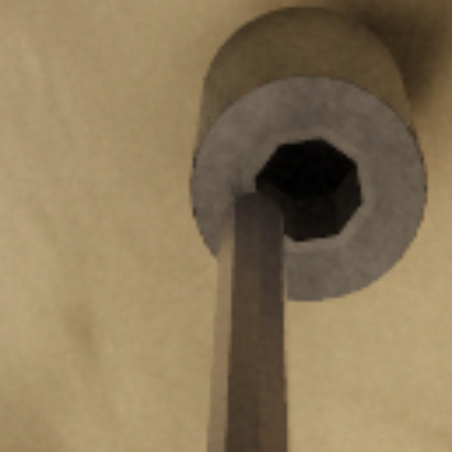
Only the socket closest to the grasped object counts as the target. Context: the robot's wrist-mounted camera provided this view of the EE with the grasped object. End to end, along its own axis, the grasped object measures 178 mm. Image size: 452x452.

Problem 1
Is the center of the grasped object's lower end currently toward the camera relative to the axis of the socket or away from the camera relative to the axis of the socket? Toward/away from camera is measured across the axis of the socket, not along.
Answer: away

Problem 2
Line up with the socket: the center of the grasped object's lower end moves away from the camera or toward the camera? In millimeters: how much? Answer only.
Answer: 3 mm toward

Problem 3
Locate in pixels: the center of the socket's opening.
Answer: (308, 190)

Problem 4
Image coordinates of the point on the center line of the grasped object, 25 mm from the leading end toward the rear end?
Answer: (252, 288)

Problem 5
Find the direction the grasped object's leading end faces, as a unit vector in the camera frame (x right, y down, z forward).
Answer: [0.00, -0.23, 0.97]

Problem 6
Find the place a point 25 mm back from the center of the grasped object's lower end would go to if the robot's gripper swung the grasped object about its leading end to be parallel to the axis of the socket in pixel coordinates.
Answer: (250, 291)

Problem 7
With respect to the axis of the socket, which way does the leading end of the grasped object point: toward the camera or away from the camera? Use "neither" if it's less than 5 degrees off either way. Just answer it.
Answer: neither

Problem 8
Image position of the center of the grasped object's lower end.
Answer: (252, 220)

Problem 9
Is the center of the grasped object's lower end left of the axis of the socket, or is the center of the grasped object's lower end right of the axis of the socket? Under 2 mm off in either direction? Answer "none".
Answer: left

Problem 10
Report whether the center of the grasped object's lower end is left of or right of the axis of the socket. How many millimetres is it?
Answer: 6 mm left

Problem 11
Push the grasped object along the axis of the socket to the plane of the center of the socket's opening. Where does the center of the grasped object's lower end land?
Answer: (252, 214)

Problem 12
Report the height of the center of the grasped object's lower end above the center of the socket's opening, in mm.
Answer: 2

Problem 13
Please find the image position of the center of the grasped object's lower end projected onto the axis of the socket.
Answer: (309, 196)

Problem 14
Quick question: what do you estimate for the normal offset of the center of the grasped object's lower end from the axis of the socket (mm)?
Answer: 7
